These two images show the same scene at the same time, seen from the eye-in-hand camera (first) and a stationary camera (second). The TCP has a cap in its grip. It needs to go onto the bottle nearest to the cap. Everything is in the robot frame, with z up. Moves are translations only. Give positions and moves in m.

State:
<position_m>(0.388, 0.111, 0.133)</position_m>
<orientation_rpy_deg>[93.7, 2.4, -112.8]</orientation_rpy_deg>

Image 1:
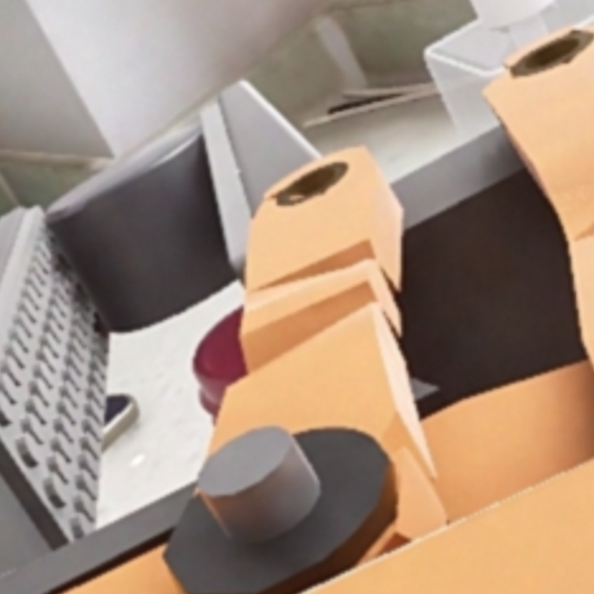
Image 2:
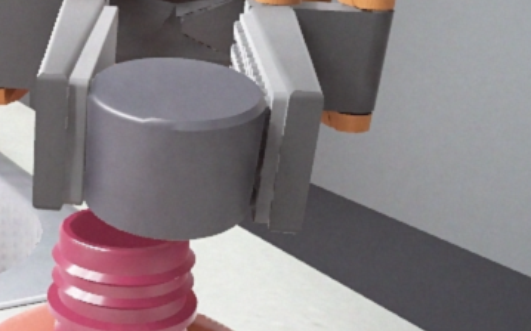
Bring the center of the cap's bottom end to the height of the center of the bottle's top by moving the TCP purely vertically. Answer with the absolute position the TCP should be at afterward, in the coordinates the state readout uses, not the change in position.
(0.388, 0.111, 0.125)
